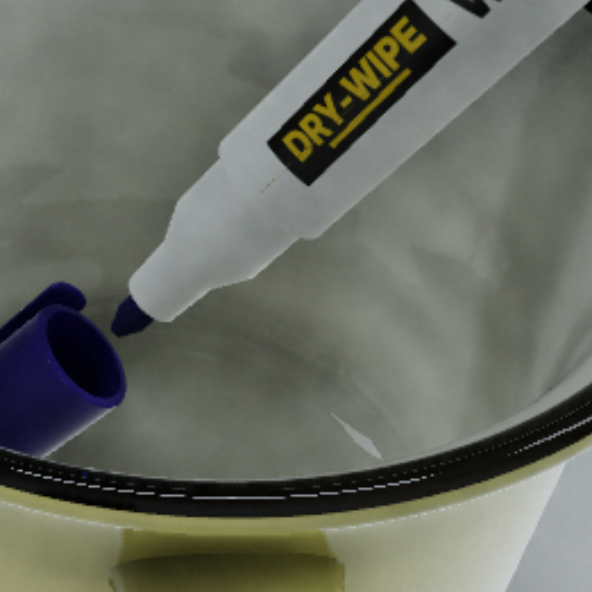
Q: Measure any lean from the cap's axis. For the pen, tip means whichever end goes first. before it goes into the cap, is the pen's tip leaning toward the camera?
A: no

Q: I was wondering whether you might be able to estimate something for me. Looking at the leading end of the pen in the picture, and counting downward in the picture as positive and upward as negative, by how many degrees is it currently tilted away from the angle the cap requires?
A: +4.8°
